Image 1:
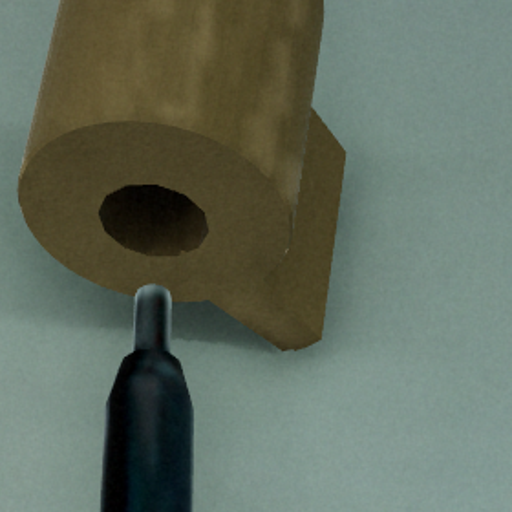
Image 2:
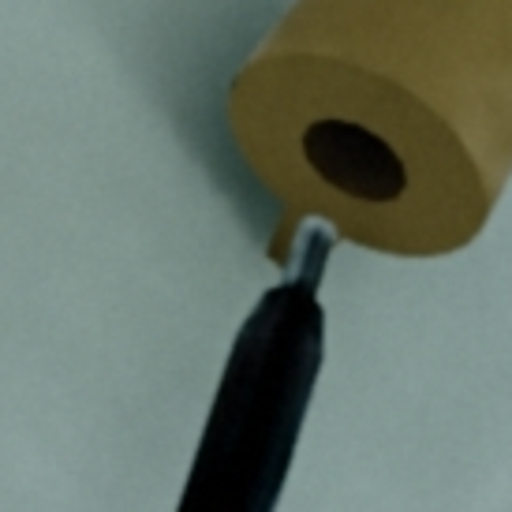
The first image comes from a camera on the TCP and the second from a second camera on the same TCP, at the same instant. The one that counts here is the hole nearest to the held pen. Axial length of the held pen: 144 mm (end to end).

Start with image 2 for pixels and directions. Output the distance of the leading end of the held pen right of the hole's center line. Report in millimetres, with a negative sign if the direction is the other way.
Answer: 0.7
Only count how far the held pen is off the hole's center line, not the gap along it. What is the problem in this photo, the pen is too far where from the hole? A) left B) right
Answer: B
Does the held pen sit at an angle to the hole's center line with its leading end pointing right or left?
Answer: left
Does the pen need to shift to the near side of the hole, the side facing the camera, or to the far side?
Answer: near
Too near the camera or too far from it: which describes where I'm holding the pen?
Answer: Too far from it.
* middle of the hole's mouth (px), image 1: [153, 222]
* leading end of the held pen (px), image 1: [153, 296]
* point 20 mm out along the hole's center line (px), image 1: [127, 359]
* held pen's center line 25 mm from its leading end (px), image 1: [147, 461]
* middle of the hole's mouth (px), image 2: [353, 161]
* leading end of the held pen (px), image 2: [317, 228]
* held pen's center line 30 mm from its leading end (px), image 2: [248, 443]
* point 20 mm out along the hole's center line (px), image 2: [278, 276]
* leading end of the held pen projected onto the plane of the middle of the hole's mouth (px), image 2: [354, 171]
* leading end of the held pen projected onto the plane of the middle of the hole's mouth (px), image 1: [165, 227]
